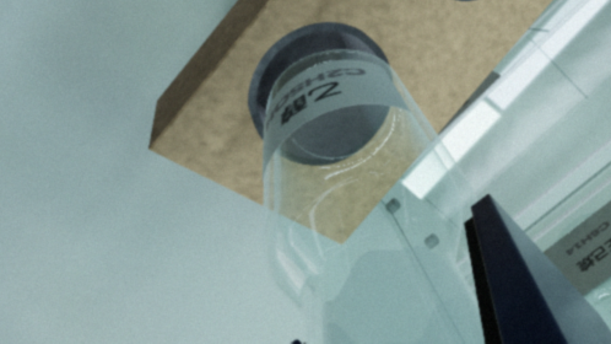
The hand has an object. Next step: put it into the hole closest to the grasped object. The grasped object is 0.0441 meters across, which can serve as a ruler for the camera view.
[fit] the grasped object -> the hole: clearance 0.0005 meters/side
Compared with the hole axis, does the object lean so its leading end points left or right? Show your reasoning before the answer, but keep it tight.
Leading end at (337, 113)
50 mm back along its center line: (373, 234)
If it were straight, that would be at (417, 203)
The difference has a component of 42.0 px left
At about 4.53 px/mm, that's 42.0 / 4.53 = 9.3 mm
Its back end leans asin(9.3 / 50) = 11° that way, so its leading end points right
Answer: Right
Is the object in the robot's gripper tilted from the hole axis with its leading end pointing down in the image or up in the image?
Up
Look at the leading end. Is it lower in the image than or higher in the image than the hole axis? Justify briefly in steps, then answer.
Leading end at (337, 113), hole at (326, 99)
Gap along the axis ≈ 10.6 mm
Pushed straight in, it lands at (327, 101)
Its miss has a component of 2.1 px down in the image
Scale that way ≈ 2.78 px/mm
Offset = 2.1 / 2.78 = 0.8 mm
Answer: Lower
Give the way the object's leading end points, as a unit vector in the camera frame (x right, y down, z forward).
[-0.21, -0.52, 0.83]
